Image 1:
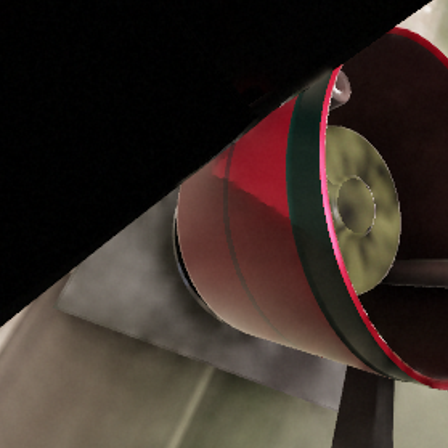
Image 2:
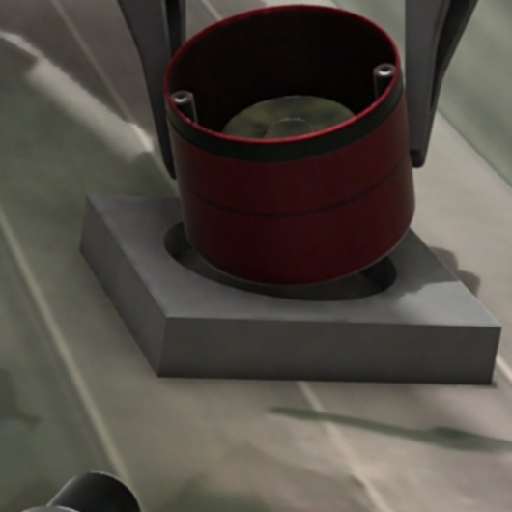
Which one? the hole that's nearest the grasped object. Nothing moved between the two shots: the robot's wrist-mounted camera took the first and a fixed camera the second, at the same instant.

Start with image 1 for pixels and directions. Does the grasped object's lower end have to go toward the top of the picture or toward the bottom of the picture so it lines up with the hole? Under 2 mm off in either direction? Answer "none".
Down

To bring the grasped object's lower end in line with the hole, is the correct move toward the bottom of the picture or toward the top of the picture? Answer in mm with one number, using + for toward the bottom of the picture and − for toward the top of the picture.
3.6

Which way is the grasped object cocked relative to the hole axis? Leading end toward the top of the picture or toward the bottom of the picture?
Down

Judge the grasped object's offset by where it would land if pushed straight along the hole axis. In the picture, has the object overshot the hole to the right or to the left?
It has overshot to the left.

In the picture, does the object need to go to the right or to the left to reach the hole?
It needs to go to the right.

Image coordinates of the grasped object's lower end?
(282, 217)

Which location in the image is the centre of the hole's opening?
(277, 229)

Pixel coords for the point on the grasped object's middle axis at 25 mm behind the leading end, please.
(344, 207)

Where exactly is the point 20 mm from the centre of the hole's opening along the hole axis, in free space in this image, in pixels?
(293, 229)

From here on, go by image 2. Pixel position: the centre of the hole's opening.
(280, 255)

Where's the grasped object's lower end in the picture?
(299, 214)

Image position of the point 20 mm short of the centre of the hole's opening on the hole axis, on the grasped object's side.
(290, 190)

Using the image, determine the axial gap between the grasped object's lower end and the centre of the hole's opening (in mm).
13.8

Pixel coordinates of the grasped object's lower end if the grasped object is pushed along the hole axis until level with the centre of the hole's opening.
(292, 259)

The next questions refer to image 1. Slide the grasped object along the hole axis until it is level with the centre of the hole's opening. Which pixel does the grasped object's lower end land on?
(272, 218)
